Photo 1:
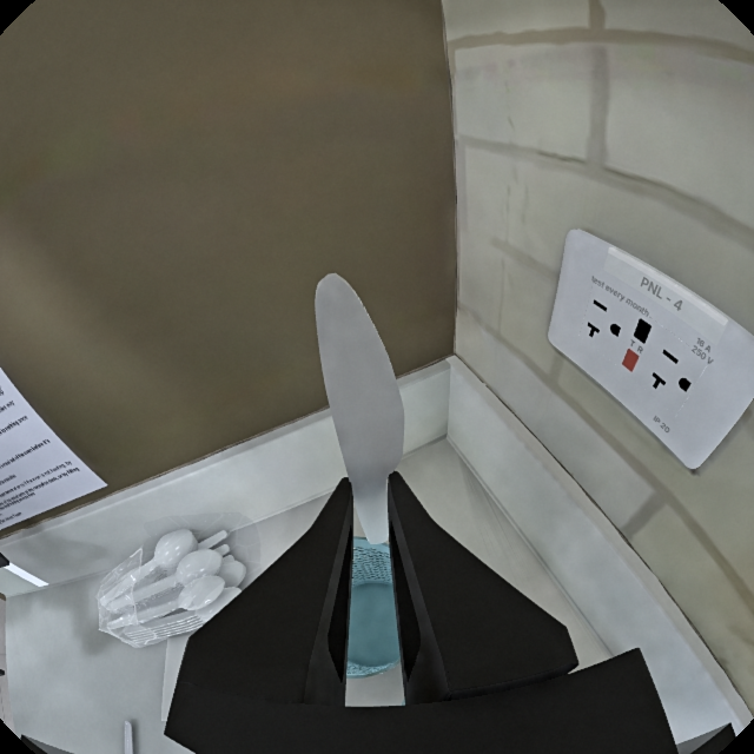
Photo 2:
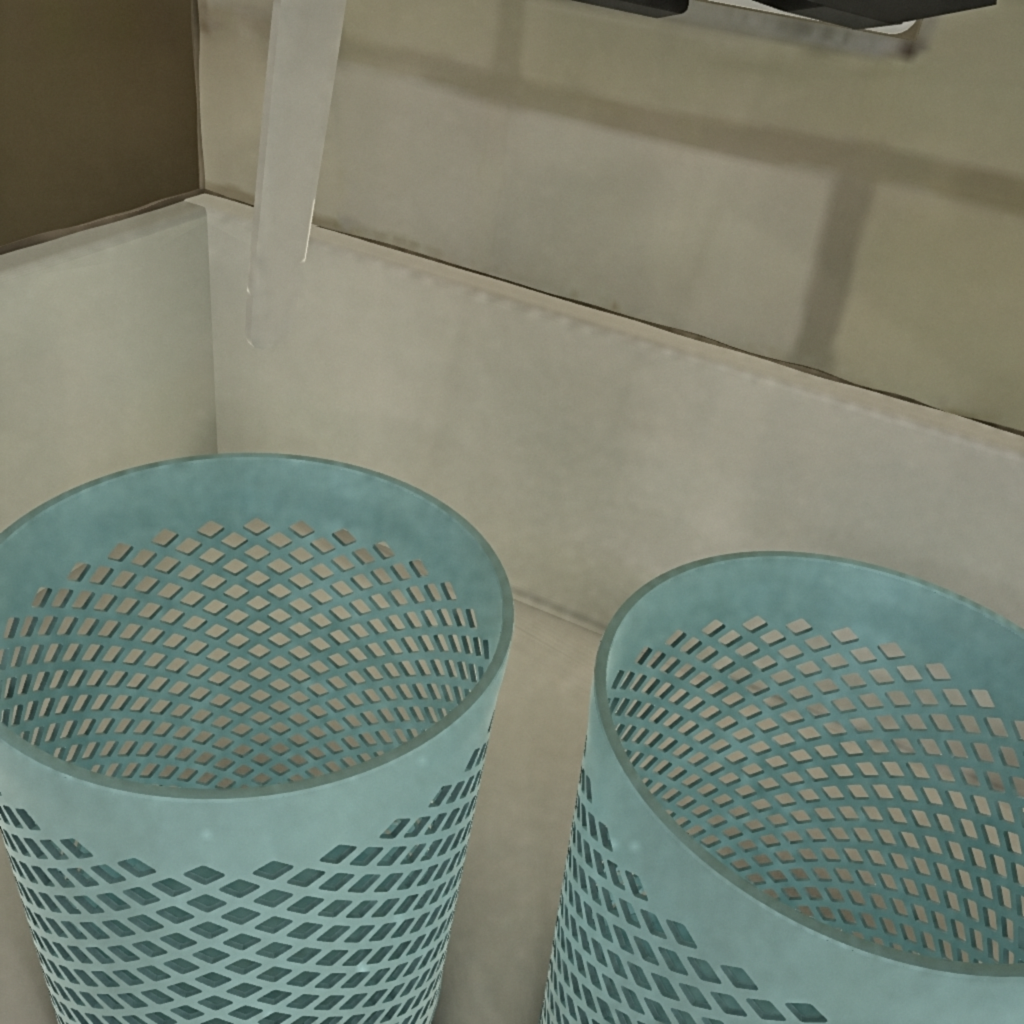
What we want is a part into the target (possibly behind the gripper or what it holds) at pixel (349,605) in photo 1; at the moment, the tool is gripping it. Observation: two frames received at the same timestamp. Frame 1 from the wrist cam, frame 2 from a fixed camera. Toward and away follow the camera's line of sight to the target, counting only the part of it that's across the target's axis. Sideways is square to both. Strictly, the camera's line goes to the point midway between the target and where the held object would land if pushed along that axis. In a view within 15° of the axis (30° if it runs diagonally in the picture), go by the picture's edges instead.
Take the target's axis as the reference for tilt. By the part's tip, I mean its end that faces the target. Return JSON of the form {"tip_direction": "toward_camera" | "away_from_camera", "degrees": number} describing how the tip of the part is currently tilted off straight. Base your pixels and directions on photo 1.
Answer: {"tip_direction": "away_from_camera", "degrees": 8}
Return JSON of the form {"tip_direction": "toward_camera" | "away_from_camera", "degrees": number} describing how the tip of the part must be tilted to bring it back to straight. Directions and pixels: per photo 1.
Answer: {"tip_direction": "toward_camera", "degrees": 8}
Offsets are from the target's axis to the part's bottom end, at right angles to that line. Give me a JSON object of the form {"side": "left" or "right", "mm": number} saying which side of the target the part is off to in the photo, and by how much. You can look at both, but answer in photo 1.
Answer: {"side": "right", "mm": 34}
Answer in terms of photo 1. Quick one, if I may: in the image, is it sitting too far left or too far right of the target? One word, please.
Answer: right
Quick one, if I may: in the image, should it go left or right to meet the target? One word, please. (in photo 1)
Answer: left
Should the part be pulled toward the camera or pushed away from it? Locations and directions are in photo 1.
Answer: pulled
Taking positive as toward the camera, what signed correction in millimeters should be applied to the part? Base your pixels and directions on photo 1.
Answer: +16 mm
